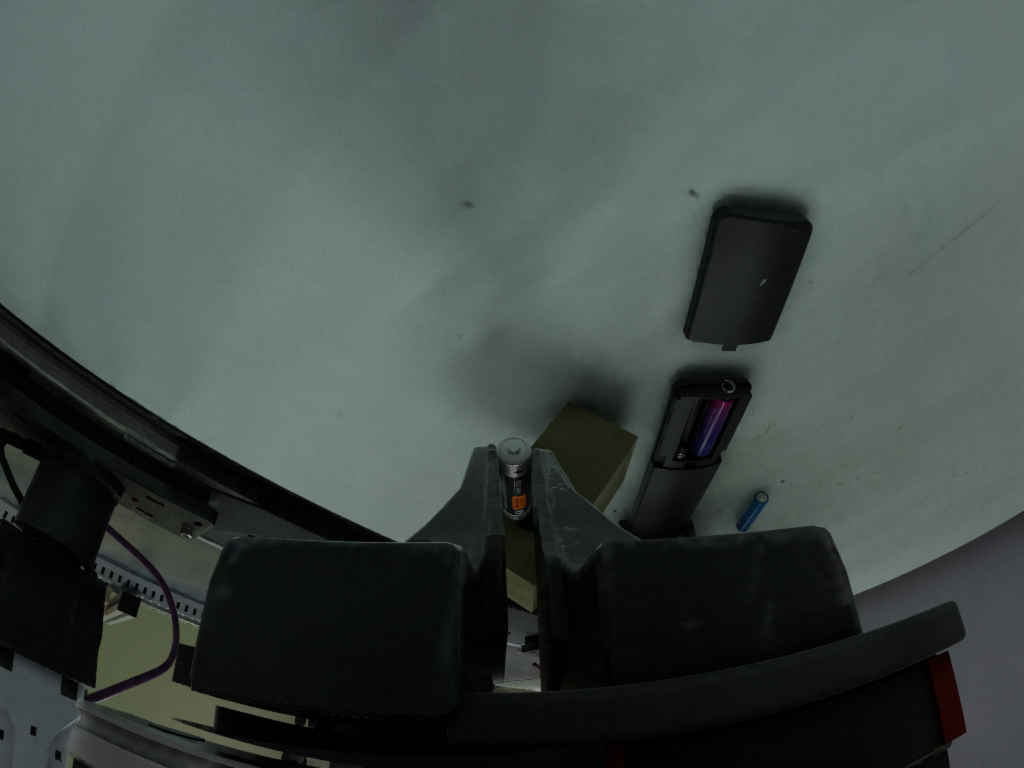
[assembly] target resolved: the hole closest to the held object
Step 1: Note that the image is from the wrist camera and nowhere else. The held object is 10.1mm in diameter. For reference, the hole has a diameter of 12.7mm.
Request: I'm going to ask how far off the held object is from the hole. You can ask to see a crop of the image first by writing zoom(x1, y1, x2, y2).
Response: zoom(460, 440, 580, 560)
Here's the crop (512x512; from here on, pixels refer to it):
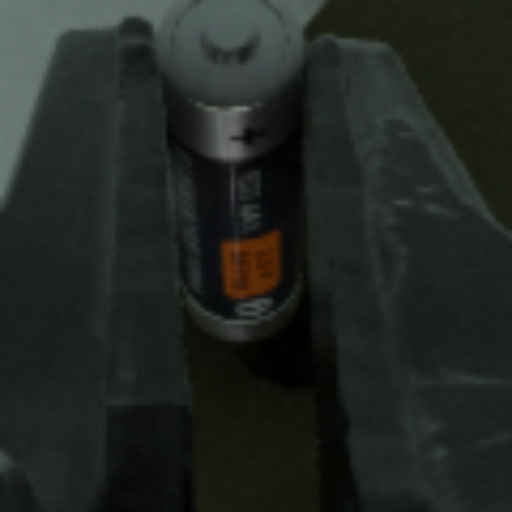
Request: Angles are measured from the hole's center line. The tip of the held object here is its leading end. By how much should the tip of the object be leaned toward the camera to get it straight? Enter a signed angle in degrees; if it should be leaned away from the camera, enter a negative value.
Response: 4°
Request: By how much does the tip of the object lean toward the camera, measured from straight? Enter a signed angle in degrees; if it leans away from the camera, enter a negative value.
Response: -4°
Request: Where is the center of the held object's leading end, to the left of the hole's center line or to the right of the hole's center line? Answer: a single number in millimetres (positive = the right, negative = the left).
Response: -5.0
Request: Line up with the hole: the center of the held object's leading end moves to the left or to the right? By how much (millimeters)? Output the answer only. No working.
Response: 5.0 mm right
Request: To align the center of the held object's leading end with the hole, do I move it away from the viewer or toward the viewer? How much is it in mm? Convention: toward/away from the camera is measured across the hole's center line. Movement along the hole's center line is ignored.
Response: 0.3 mm away
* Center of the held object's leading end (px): (241, 290)
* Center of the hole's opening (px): (299, 323)
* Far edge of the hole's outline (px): (299, 260)
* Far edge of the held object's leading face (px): (242, 236)
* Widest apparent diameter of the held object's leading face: 119 px
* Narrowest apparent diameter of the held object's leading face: 108 px
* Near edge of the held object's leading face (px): (241, 344)
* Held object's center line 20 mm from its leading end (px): (236, 187)
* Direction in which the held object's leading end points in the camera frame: [0.03, 0.61, 0.79]
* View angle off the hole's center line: 26 degrees
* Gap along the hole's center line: 6.9 mm
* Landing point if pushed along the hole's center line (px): (242, 325)
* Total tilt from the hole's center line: 4 degrees
